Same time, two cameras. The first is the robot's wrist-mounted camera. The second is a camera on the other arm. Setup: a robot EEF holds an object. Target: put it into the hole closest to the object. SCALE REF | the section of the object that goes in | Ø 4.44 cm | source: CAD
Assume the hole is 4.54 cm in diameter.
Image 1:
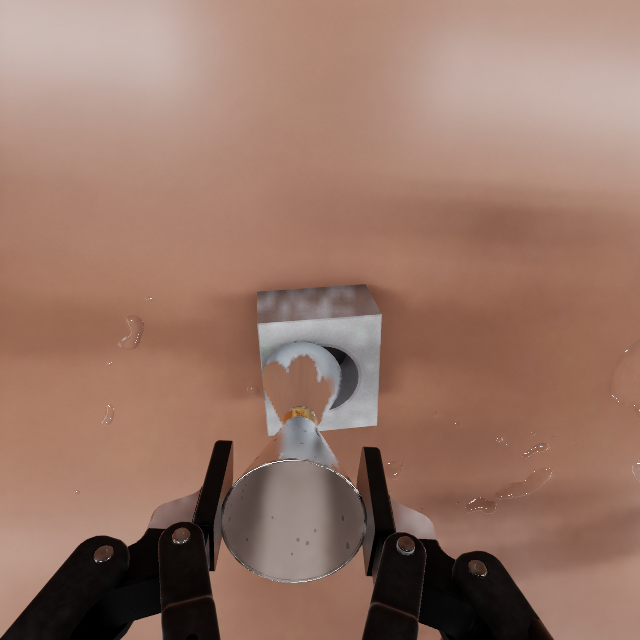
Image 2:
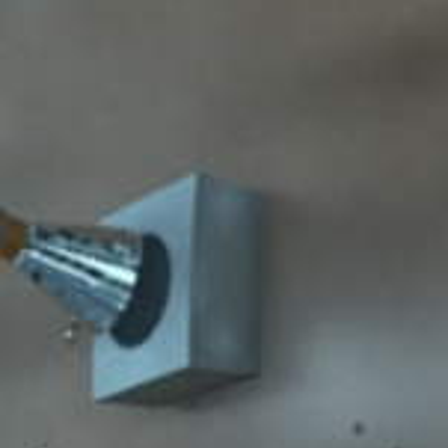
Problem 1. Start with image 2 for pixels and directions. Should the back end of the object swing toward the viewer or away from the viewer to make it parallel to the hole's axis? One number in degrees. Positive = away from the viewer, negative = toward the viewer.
-10
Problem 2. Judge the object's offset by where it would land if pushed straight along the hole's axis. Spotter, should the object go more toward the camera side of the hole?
Yes
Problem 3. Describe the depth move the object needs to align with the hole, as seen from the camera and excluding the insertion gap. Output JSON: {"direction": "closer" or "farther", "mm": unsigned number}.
{"direction": "closer", "mm": 12}
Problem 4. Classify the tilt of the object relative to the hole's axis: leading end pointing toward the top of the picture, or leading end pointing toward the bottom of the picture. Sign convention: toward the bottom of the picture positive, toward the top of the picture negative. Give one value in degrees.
9
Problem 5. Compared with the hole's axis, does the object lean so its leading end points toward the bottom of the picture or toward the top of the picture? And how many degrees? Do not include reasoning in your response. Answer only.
down, 9°
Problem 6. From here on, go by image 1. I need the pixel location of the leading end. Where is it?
(302, 379)
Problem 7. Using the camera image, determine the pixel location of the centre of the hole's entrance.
(319, 380)
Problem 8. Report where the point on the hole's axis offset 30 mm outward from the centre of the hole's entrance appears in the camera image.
(326, 413)
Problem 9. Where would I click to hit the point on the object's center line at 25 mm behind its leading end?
(301, 399)
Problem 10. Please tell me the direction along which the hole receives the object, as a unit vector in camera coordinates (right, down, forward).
[-0.12, -0.46, 0.88]
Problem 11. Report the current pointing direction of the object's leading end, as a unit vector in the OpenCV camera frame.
[-0.01, -0.28, 0.96]
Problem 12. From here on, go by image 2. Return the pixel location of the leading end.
(113, 281)
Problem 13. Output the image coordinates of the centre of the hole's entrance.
(137, 291)
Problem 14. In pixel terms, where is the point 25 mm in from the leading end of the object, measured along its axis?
(66, 262)
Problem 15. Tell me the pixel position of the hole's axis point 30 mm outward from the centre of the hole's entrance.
(83, 281)
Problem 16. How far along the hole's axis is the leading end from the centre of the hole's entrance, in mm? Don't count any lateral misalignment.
6 mm
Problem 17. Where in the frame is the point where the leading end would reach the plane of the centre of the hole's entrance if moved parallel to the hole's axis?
(123, 283)
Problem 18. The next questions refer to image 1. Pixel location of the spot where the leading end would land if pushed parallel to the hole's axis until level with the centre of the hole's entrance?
(301, 373)
